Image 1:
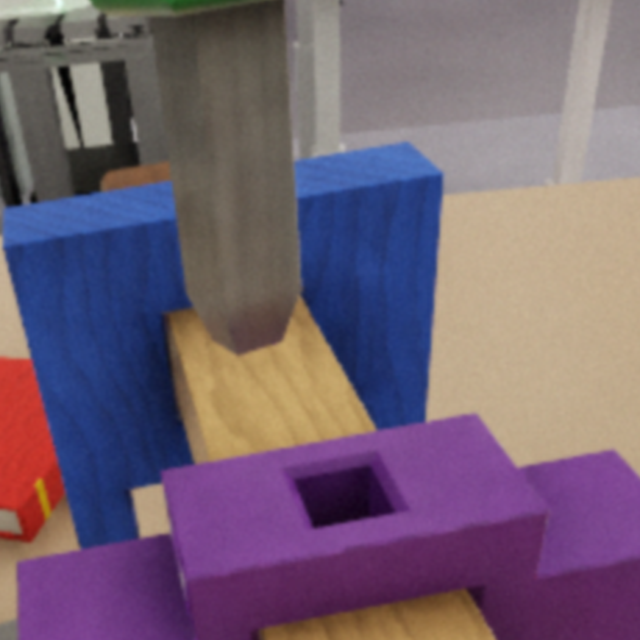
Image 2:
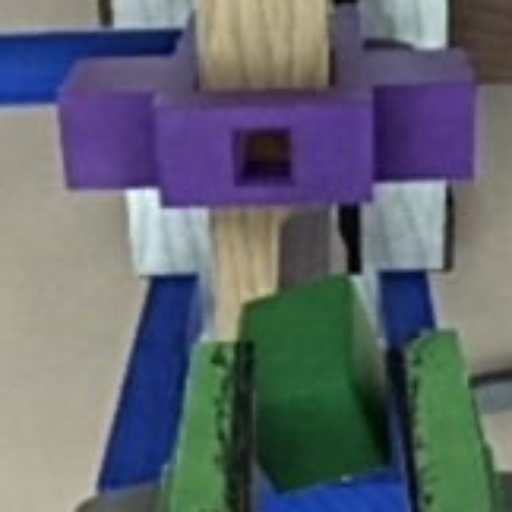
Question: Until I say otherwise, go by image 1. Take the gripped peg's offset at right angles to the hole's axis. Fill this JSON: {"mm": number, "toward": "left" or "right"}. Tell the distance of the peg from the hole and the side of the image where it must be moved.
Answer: {"mm": 9, "toward": "right"}
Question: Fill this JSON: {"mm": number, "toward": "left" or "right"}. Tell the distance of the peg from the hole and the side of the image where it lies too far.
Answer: {"mm": 9, "toward": "left"}
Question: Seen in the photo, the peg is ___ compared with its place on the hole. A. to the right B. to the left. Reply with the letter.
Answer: B
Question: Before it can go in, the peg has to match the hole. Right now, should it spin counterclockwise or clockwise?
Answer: clockwise
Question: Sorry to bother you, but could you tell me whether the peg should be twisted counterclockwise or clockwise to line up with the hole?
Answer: Clockwise
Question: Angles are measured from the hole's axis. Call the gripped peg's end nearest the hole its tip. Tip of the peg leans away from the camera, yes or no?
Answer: No
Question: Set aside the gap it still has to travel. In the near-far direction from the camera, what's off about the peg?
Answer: It's too far from the camera.
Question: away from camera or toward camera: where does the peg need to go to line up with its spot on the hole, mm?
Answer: toward camera, 3 mm
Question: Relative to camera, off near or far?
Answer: Far
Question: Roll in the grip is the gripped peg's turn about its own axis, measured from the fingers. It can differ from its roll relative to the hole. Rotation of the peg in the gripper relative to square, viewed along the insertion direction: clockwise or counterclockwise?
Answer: Counterclockwise
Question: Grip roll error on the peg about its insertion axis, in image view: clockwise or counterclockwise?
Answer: counterclockwise
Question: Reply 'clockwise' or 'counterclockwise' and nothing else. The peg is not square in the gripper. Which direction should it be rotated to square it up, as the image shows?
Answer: clockwise
